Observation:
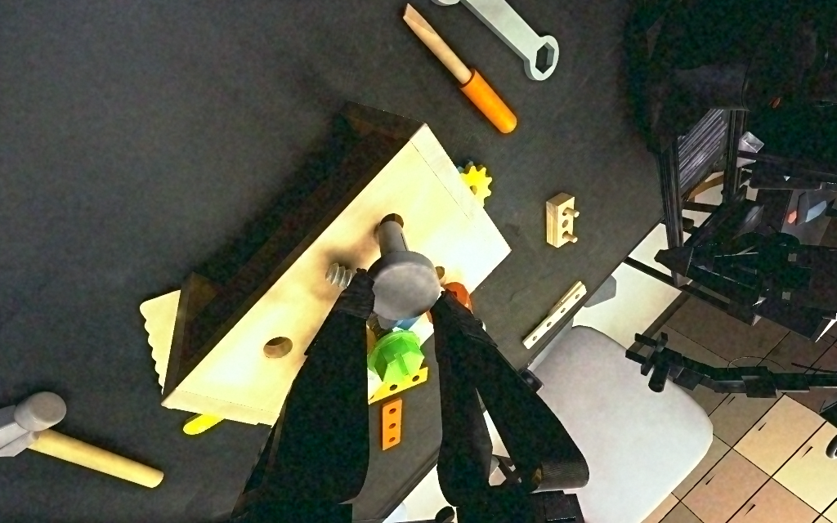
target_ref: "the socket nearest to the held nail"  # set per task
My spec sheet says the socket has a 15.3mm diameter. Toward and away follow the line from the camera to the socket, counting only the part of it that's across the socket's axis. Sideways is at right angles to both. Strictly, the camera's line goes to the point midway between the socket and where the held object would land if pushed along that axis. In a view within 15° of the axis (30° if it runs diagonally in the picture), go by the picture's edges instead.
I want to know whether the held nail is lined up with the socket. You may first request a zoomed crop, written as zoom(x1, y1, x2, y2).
zoom(360, 170, 500, 310)
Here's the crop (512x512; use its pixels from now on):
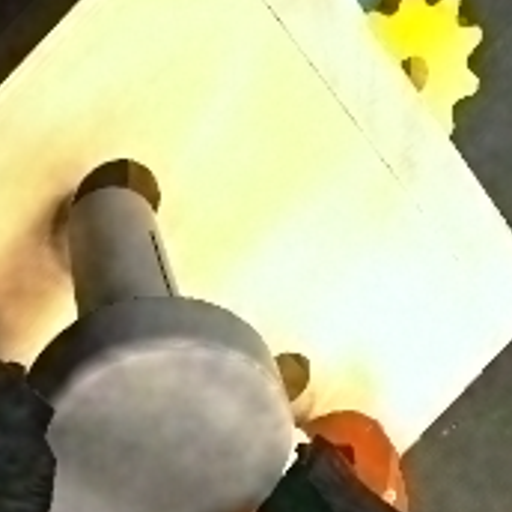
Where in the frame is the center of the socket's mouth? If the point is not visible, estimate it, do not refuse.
(116, 204)
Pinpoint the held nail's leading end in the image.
(111, 226)
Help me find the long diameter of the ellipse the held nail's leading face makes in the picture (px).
91 px
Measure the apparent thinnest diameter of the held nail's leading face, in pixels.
79 px
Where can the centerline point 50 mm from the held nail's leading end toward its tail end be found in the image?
(157, 430)
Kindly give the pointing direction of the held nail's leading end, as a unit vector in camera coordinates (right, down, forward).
[-0.18, -0.56, 0.81]
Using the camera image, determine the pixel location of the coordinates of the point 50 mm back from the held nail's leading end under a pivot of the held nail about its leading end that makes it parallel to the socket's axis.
(277, 387)
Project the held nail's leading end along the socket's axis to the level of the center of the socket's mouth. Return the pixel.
(95, 211)
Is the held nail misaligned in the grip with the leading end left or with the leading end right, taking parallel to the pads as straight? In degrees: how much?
Right, 1°
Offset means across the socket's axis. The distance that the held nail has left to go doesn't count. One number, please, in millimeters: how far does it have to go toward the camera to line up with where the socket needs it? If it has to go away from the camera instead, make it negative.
-2.0 mm
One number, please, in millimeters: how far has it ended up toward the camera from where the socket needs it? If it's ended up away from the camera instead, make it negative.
+2.0 mm
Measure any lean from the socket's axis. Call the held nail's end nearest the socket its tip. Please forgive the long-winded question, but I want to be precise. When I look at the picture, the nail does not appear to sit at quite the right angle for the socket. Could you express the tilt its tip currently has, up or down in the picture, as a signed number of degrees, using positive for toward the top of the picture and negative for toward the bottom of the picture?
+16°
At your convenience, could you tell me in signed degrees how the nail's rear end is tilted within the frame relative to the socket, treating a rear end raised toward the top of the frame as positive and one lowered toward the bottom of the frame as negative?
-16°
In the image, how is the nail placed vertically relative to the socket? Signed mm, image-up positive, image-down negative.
-3.0 mm
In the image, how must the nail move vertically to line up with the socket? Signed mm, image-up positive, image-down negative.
+3.0 mm
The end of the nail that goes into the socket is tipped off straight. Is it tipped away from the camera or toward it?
away
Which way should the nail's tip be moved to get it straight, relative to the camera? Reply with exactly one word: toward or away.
toward
